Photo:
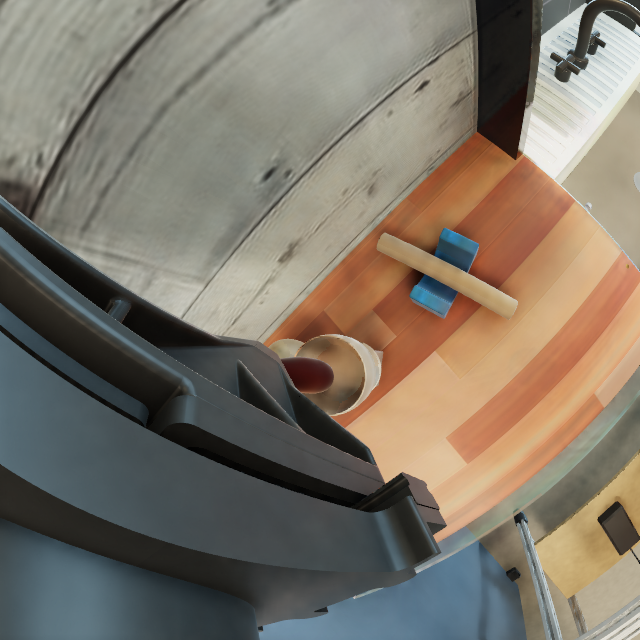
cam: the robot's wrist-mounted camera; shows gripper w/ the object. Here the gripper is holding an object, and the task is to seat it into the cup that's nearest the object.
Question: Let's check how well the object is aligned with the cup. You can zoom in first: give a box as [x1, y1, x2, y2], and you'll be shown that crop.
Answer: [220, 310, 380, 470]
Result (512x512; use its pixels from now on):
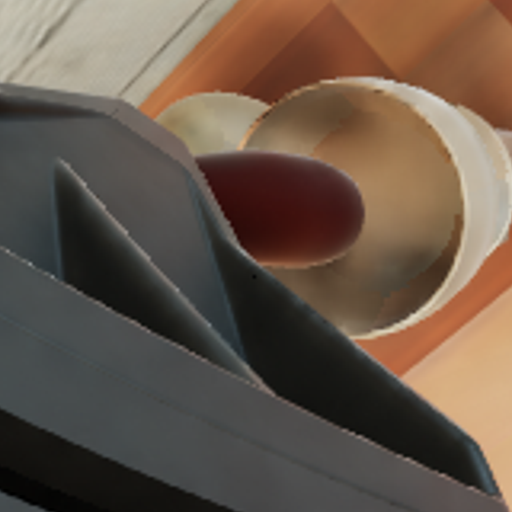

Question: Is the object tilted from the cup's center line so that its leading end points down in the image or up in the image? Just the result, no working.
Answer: Down

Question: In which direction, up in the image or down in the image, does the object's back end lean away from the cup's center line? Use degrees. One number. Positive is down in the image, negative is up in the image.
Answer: -9

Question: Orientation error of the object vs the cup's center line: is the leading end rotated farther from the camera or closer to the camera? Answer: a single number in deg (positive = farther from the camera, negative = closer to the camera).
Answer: -5

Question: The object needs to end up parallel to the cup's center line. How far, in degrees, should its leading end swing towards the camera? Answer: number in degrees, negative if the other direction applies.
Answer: -5

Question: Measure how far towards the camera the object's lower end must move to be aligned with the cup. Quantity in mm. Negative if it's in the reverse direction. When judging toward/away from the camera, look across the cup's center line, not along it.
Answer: 2.2

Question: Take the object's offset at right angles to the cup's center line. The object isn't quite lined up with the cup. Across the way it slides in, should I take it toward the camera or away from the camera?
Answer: toward

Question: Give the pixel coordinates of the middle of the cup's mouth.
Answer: [340, 211]

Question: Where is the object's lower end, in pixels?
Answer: [323, 214]

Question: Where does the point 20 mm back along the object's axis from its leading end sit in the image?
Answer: [262, 207]

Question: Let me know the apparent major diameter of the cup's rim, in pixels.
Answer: 249

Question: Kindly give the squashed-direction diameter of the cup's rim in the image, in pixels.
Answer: 231

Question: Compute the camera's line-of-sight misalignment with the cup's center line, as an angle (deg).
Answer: 22

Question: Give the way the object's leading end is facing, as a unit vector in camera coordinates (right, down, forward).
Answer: [0.49, 0.20, 0.85]

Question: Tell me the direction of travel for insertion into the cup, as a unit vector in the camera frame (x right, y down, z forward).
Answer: [0.38, 0.07, 0.92]

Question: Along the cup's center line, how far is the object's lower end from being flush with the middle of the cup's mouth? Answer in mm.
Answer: 2.5 mm

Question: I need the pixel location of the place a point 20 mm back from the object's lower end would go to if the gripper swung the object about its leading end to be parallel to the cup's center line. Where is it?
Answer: [276, 225]

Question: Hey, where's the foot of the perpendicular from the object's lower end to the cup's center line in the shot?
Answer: [335, 212]

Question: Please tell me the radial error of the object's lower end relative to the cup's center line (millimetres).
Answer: 2.2
